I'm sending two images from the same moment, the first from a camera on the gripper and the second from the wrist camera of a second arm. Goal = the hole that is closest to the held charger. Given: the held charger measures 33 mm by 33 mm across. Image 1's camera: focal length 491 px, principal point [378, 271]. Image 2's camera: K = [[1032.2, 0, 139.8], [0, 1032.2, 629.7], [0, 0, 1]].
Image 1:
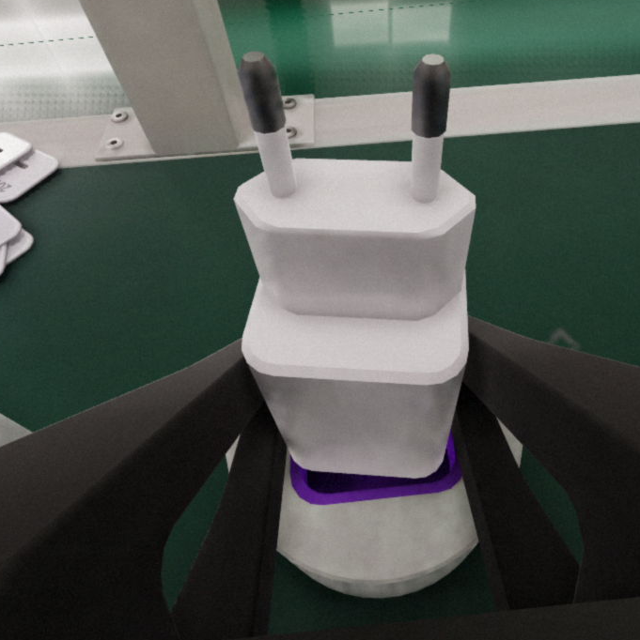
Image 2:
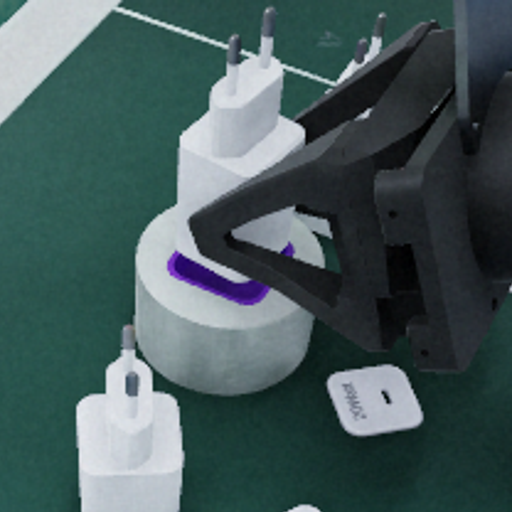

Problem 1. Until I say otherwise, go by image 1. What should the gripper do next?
Twist the held charger 10° counterclockwise, as seen from its back end. Then guide it straight in.
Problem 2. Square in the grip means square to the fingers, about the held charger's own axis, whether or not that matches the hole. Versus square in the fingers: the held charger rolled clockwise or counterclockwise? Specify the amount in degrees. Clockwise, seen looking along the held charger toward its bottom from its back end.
Clockwise, 9°
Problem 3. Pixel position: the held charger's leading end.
[370, 400]
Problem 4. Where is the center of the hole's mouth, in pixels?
[373, 410]
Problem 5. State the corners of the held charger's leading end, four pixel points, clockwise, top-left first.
[310, 333], [443, 341], [444, 481], [284, 470]
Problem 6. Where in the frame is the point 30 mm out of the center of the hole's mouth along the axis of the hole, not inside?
[367, 350]
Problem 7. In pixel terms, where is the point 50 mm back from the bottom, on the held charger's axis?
[358, 255]
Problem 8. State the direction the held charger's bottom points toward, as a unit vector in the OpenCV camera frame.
[0.02, 0.63, 0.78]
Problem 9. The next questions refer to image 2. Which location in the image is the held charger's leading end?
[232, 243]
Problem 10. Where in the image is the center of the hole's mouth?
[230, 258]
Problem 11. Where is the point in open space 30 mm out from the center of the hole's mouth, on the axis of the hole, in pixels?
[239, 188]
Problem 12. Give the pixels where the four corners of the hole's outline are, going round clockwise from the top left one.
[209, 213], [293, 245], [252, 304], [167, 270]
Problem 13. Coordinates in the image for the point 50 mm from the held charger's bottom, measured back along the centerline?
[244, 116]
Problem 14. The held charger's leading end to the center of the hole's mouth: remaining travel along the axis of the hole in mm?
7 mm
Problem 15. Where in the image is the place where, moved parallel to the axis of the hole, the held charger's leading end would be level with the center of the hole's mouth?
[230, 258]
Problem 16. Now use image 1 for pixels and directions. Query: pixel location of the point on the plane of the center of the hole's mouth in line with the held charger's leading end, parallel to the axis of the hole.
[371, 411]
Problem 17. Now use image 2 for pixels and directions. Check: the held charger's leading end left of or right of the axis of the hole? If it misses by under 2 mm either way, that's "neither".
neither
